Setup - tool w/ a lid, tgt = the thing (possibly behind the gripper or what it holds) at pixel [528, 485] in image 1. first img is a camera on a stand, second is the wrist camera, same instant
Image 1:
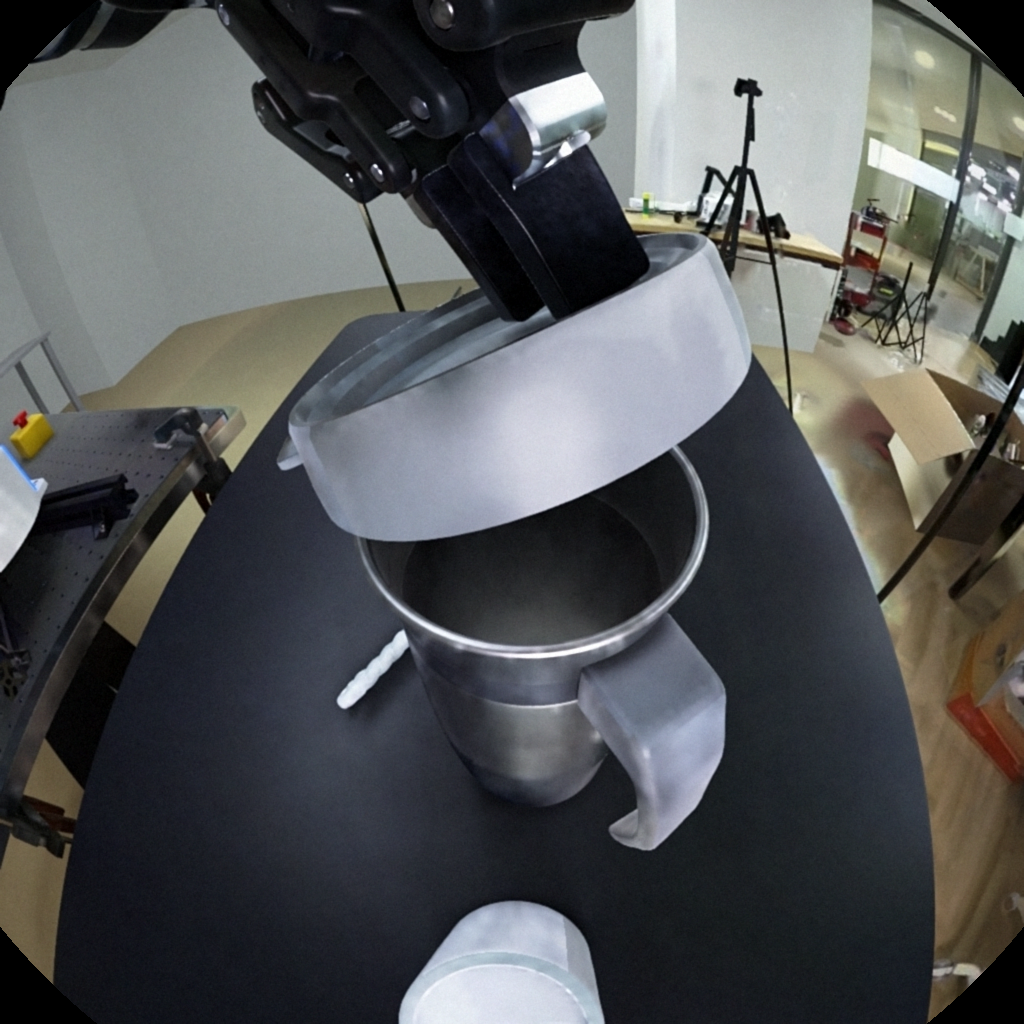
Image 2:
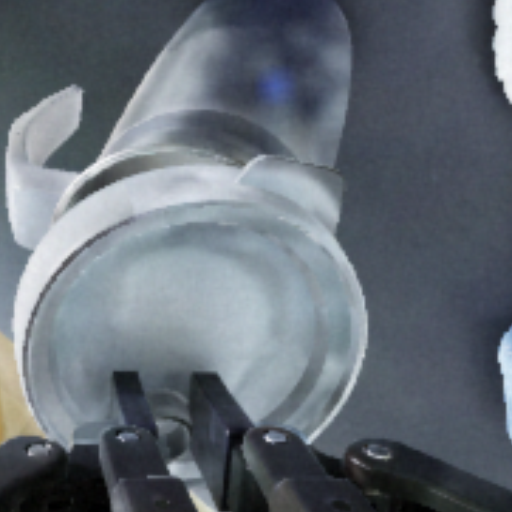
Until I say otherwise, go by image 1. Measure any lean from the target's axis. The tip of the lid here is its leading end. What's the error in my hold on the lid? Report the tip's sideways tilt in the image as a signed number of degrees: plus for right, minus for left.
20.3°

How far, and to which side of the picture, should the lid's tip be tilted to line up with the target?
20.3° to the left

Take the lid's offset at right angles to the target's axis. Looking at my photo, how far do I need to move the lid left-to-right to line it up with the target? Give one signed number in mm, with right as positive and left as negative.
+0.7 mm

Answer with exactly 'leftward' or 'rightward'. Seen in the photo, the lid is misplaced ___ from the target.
leftward

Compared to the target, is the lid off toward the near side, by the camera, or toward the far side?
Toward the far side, 7.8 mm.

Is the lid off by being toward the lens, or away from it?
Away from the lens, 7.8 mm.

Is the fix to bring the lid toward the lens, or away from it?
Toward the lens, 7.8 mm.

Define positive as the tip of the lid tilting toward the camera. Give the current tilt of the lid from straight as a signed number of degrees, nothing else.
12.5

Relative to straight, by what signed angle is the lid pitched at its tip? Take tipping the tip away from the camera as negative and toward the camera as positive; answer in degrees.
+12.5°

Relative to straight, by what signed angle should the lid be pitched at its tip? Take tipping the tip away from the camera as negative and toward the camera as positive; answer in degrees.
-12.5°
